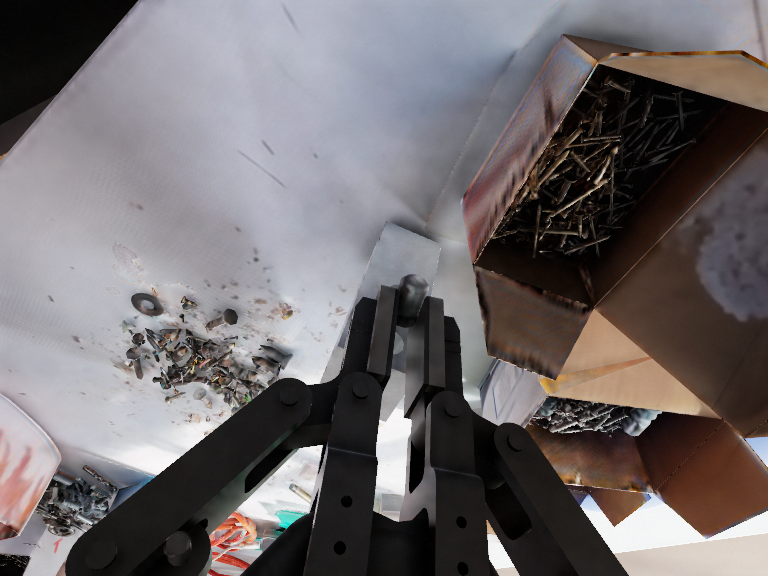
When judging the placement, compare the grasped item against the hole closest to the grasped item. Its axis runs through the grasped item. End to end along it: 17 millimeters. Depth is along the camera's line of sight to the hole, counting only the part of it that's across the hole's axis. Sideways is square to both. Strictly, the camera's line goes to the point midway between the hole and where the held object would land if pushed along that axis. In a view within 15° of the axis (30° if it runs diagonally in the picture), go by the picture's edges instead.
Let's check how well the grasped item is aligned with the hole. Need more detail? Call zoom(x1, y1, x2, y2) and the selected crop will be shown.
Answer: zoom(340, 250, 460, 370)
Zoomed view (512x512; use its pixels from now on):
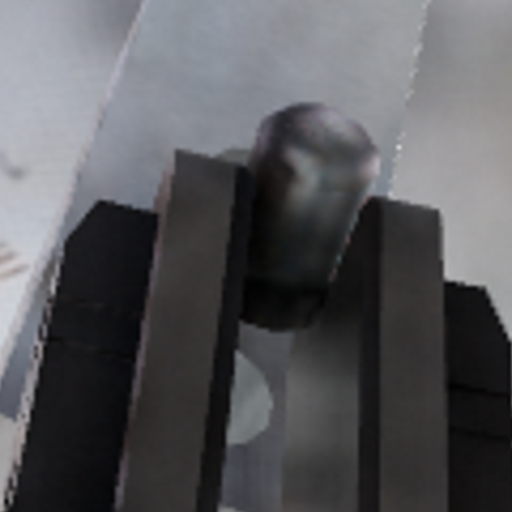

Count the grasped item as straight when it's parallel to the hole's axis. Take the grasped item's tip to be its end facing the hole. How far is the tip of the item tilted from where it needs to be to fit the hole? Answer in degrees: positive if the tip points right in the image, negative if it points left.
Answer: +7°

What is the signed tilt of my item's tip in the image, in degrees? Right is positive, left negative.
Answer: 7°

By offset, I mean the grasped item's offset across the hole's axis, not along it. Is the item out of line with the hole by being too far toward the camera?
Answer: Yes
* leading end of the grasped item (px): (266, 288)
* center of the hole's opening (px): (207, 389)
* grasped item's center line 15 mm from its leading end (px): (316, 152)
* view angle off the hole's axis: 44°
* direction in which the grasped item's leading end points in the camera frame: [-0.24, 0.76, 0.60]
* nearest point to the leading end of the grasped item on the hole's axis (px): (275, 268)
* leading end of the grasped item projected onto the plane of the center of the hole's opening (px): (198, 409)
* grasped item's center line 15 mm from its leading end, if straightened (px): (335, 166)
